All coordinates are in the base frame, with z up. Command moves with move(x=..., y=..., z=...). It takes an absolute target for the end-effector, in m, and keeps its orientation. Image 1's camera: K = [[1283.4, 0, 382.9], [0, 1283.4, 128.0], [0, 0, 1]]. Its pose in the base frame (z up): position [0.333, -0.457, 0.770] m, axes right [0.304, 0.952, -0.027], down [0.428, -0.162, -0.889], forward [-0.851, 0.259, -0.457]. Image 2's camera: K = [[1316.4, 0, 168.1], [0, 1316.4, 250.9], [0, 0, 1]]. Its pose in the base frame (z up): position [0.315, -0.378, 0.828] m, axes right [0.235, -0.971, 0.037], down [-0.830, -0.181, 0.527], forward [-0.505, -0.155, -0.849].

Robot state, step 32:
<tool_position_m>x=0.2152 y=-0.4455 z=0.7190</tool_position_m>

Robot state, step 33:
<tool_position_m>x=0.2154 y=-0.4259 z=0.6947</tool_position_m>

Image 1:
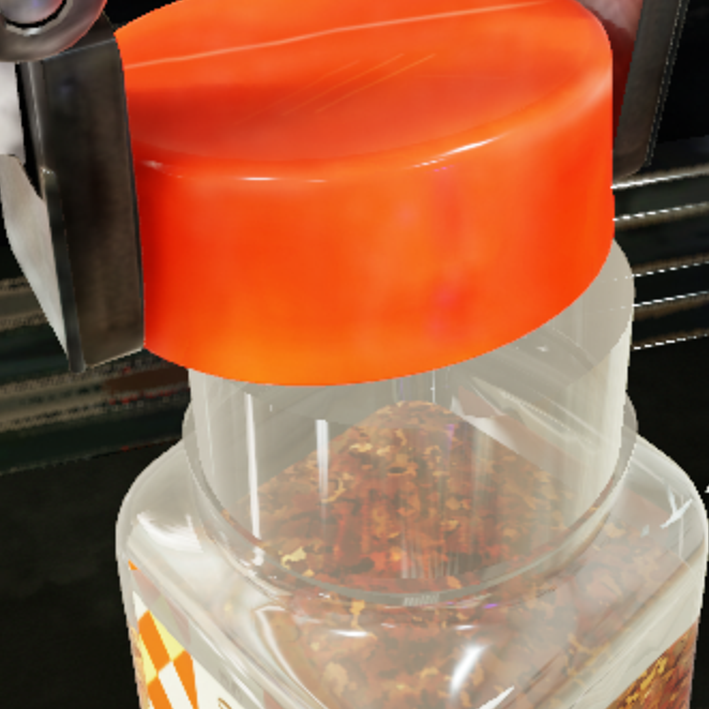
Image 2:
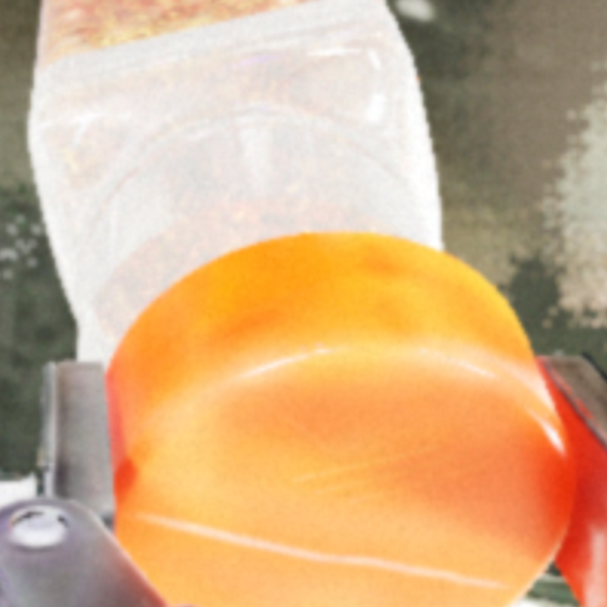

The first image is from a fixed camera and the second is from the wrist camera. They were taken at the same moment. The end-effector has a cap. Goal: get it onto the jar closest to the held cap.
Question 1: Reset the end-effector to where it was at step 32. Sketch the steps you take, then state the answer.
Now at x=0.2154 y=-0.4259 z=0.6947
Move by x=-0.0002 y=-0.0196 z=0.0243
x: 0.2154 - 0.0002 = 0.2152
y: -0.4259 - 0.0196 = -0.4455
z: 0.6947 + 0.0243 = 0.7190
Answer: move(x=0.2152, y=-0.4455, z=0.7190)

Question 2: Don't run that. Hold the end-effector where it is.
move(x=0.2154, y=-0.4259, z=0.6947)
